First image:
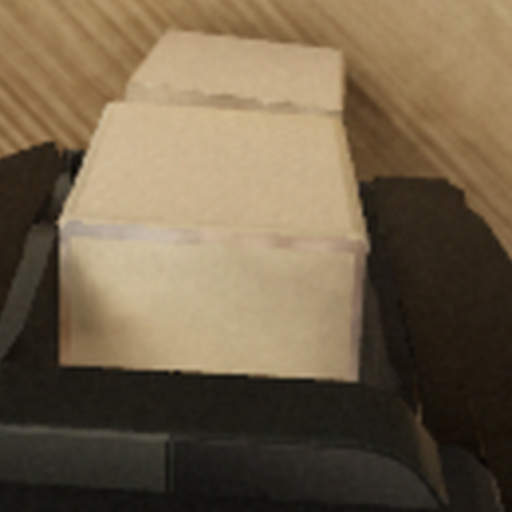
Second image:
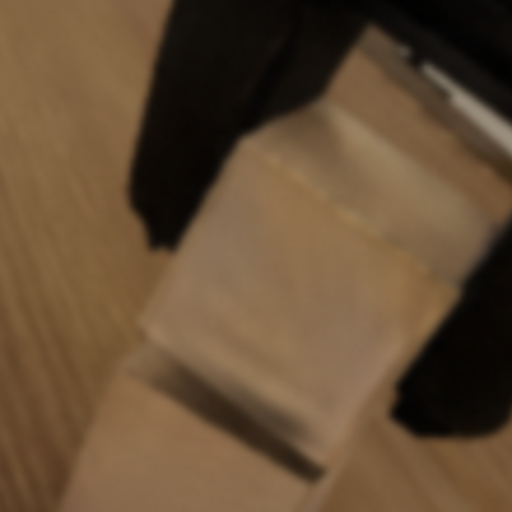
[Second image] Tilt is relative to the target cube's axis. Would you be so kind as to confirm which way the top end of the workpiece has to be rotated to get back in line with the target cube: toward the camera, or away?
Away
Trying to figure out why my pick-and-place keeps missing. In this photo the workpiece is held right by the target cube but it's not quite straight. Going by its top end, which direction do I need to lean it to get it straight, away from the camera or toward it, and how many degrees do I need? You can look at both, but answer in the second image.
Away from the camera, 4°
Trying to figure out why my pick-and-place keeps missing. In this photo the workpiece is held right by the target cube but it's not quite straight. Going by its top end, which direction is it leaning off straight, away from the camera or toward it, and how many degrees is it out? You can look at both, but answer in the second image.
Toward the camera, 4°
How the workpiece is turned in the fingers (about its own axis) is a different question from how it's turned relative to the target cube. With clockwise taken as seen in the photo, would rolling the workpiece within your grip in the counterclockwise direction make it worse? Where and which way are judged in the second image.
No
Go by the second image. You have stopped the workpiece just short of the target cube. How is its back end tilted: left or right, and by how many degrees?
Right, 5°
